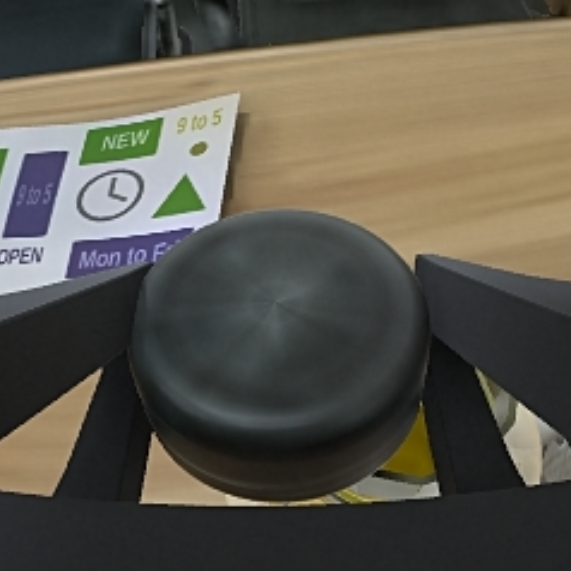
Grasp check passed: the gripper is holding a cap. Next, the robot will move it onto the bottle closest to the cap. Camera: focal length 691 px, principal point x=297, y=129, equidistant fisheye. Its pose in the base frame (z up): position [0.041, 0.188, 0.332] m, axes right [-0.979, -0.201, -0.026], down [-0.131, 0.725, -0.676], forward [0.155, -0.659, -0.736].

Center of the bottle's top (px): x=412, y=378
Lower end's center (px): x=282, y=378
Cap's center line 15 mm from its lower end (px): x=276, y=317
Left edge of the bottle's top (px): x=301, y=367
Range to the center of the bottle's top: 11.3 cm
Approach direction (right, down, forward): [0.03, 0.68, 0.74]
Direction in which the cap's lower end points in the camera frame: [0.04, 0.81, 0.59]
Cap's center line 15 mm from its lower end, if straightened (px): x=277, y=336
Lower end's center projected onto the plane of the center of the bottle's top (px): x=284, y=392
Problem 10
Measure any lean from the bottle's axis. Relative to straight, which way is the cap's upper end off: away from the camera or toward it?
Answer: Its upper end is off away from the camera.
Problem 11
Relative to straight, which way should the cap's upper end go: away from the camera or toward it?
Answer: Its upper end should go toward the camera.
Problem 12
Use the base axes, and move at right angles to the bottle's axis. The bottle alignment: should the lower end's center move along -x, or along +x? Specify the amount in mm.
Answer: -x, 19.6 mm
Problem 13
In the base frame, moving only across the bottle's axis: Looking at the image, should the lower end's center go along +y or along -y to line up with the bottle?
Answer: -y
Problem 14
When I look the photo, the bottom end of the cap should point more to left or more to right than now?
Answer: left
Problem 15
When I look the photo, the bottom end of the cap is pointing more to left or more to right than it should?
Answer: right
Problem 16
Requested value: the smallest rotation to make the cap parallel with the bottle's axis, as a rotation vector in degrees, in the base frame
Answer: [-11, -3, 0]
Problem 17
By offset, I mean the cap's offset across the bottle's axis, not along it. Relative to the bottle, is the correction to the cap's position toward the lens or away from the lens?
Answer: Away from the lens
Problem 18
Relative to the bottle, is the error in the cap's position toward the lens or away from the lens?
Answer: Toward the lens
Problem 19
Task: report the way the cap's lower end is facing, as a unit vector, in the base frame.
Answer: [-0.05, 0.19, -0.98]
